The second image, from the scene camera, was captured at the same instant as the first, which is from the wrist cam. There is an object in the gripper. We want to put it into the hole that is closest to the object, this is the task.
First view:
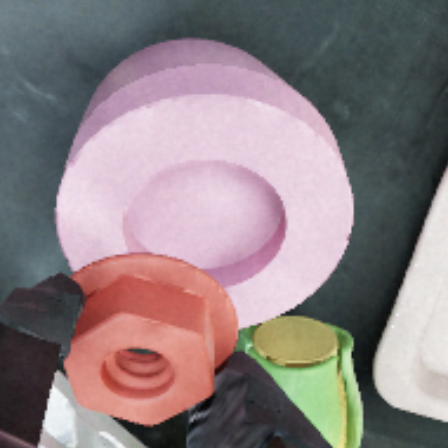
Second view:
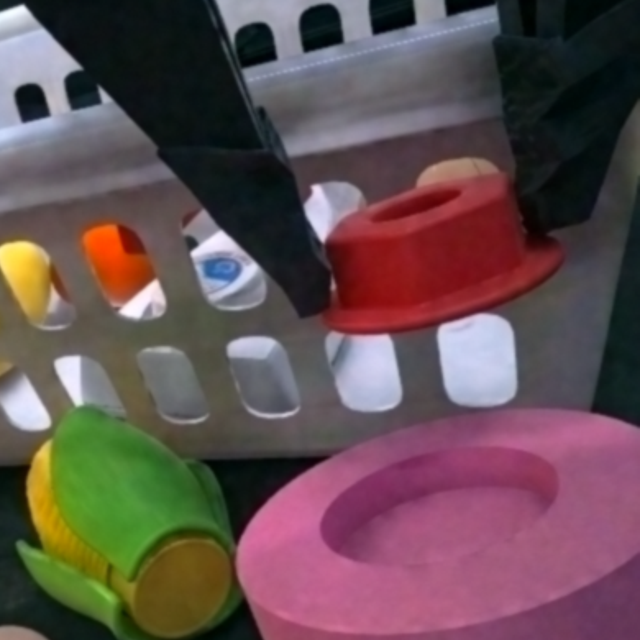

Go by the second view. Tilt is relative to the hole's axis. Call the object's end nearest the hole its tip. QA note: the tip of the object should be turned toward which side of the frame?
Right

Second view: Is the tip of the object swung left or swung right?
It's swung left.

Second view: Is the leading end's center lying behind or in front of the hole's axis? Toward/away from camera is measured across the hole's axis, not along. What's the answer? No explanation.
behind

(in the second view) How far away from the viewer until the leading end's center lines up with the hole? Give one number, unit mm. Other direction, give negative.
-6.0

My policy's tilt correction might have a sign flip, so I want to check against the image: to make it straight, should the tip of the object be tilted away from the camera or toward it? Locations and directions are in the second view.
The tip should be tilted toward the camera.

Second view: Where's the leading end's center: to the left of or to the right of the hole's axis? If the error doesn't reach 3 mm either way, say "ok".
right
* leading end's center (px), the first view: [143, 326]
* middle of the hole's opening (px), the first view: [204, 229]
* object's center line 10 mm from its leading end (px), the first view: [138, 363]
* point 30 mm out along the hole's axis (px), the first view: [204, 328]
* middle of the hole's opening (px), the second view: [432, 500]
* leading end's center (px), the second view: [435, 288]
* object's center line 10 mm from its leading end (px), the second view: [419, 224]
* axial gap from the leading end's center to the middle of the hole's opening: 30.5 mm
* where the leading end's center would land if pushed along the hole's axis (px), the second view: [490, 468]
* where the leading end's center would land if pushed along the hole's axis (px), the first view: [152, 225]
